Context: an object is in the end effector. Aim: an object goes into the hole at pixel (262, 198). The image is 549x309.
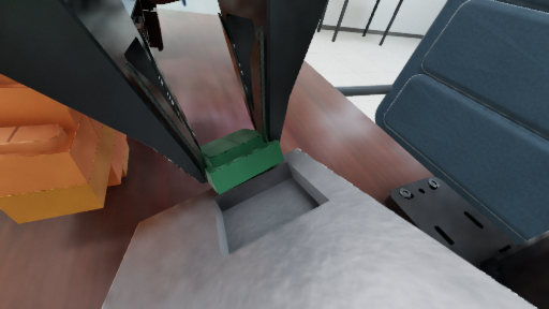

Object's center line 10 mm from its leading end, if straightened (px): [231, 149]
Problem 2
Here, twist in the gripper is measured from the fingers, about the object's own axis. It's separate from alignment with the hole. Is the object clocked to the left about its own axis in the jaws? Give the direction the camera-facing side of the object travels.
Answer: No
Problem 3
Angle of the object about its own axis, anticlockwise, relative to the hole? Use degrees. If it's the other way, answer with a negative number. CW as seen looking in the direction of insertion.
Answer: 13.1
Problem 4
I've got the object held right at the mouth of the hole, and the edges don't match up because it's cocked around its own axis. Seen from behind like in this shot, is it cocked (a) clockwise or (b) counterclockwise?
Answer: b
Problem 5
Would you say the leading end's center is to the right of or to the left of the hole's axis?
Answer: Left
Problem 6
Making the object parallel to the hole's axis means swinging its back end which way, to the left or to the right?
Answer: Left
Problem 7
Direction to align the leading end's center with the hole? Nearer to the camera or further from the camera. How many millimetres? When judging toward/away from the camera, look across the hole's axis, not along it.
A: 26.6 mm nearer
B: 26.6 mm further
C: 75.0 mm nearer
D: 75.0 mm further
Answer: A
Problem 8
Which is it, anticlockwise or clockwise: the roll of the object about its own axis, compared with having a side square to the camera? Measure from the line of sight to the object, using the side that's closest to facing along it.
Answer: Anticlockwise
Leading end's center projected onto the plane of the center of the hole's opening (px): [243, 173]
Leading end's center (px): [240, 167]
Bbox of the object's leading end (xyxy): [201, 149, 284, 195]
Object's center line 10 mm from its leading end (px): [232, 148]
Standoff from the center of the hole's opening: 3.5 mm
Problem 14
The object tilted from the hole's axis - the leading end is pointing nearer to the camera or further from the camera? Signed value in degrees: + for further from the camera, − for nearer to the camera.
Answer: -2.2
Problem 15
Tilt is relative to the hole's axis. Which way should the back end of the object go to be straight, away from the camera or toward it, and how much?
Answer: Toward the camera, 2.2 degrees.
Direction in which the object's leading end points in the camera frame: [0.28, 0.89, 0.35]
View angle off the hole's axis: 57.2°
